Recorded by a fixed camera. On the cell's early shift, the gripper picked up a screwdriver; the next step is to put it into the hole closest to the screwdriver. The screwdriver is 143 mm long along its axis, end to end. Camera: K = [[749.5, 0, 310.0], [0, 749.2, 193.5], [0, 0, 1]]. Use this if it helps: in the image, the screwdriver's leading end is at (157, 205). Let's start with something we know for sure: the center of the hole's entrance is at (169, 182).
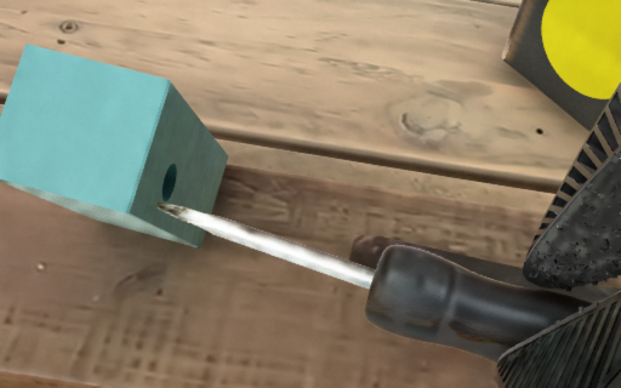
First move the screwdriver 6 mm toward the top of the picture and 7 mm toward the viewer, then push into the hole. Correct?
No. That move goes the wrong way. Tilt the screwdriver's back end 4° toward the top of the picture and 4° away from the viewer, pivoting on its leading end. Move the screwdriver 6 mm toward the top of the picture and 7 mm away from the viewer. Then push it straight in.

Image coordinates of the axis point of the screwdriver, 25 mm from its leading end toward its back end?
(257, 240)

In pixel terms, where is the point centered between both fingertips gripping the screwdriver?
(534, 337)

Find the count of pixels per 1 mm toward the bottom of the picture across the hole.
4.2

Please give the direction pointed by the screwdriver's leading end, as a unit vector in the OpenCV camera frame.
[-0.93, -0.31, 0.18]

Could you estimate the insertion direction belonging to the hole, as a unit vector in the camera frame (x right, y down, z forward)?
[-0.96, -0.25, 0.11]

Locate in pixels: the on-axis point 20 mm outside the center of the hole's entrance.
(249, 203)

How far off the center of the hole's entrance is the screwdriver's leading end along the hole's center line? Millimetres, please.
1 mm

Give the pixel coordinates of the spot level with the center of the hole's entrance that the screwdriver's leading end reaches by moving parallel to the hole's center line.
(154, 204)
